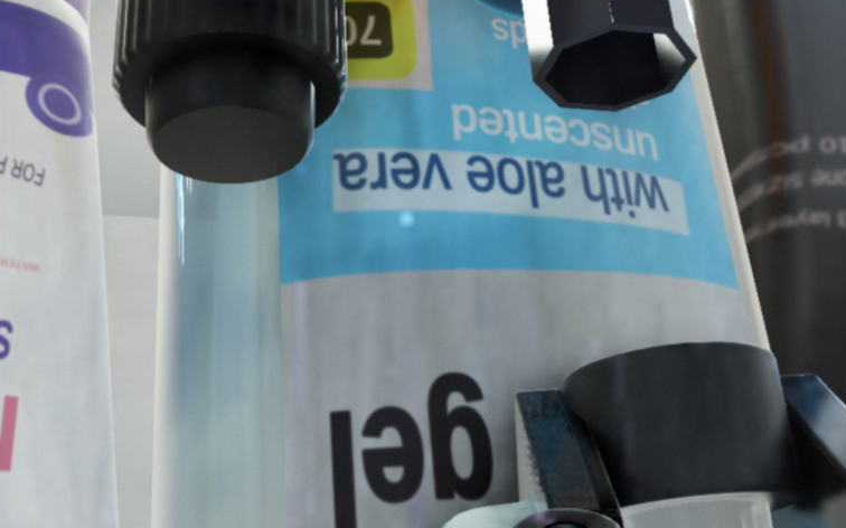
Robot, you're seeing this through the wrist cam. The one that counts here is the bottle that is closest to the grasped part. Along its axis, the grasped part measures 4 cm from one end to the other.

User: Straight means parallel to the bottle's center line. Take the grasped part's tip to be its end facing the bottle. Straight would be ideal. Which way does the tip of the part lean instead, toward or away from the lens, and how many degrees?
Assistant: Toward the lens, 6°
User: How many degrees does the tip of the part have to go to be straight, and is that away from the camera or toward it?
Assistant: 6°, away from the camera
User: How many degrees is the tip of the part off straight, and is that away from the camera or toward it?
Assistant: 6°, toward the camera
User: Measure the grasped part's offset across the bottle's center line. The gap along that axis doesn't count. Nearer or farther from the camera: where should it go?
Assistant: nearer
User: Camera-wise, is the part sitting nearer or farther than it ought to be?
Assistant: farther
